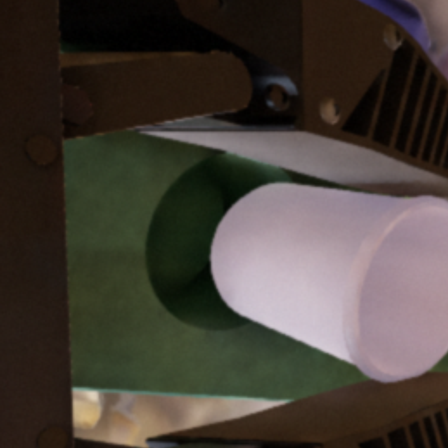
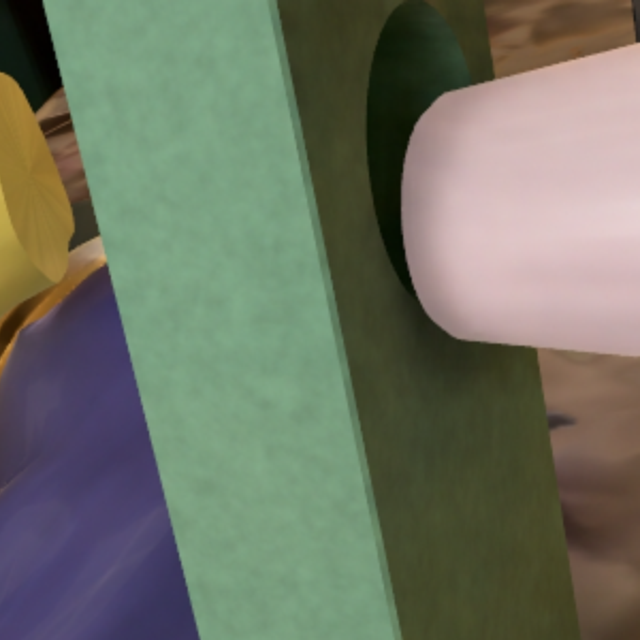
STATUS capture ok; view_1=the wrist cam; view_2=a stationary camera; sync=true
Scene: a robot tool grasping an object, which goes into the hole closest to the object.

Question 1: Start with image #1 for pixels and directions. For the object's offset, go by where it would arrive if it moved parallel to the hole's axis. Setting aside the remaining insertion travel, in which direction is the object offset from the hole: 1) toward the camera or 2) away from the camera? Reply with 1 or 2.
2
